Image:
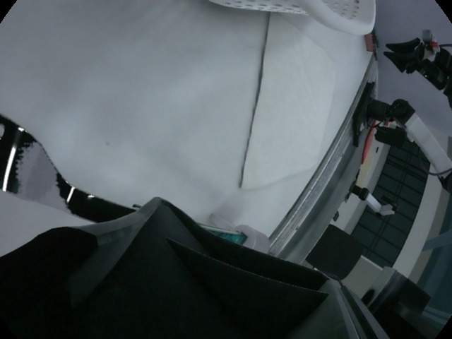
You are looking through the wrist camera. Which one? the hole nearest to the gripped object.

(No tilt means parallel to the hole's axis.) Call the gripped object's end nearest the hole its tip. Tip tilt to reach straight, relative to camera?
7.1° toward the camera.
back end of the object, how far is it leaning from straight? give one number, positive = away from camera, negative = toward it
-7.1°
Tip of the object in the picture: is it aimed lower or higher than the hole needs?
higher
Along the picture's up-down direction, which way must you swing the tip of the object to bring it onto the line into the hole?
Downward
